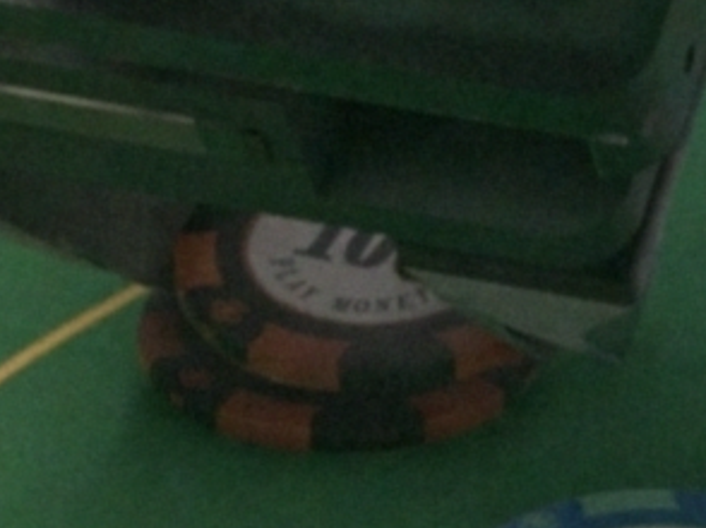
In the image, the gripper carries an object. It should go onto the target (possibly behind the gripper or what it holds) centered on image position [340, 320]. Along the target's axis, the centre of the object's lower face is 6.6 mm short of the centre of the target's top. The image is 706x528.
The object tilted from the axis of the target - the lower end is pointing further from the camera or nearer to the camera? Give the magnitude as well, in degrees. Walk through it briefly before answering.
If it were straight, the object would be seen about 59° from end-on
It's seen about 53° from end-on
Its top leans 59 - 53 = 6° nearer to the camera, so its lower end points further from the camera
=> 6 degrees further
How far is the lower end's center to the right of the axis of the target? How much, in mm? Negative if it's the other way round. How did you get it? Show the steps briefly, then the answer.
Lower end at [380, 270], target at [340, 320]
Gap along the axis ≈ 6.6 mm
Pushed straight on, it lands at [380, 327]
Its miss has a component of 40.3 px to the right
Scale that way ≈ 10.26 px/mm
Offset = 40.3 / 10.26 = 3.9 mm
=> 3.9
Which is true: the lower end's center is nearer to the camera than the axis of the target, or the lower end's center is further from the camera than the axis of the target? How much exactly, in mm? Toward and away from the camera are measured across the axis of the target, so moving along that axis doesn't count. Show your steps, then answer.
Lower end at [380, 270], target at [340, 320]
Gap along the axis ≈ 6.6 mm
Pushed straight on, it lands at [380, 327]
Its miss has a component of 7.8 px nearer to the camera
Scale that way ≈ 5.28 px/mm
Offset = 7.8 / 5.28 = 1.5 mm
=> 1.5 mm nearer
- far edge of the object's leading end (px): [378, 151]
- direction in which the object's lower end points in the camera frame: [0.09, 0.79, 0.60]
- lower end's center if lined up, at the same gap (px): [339, 262]
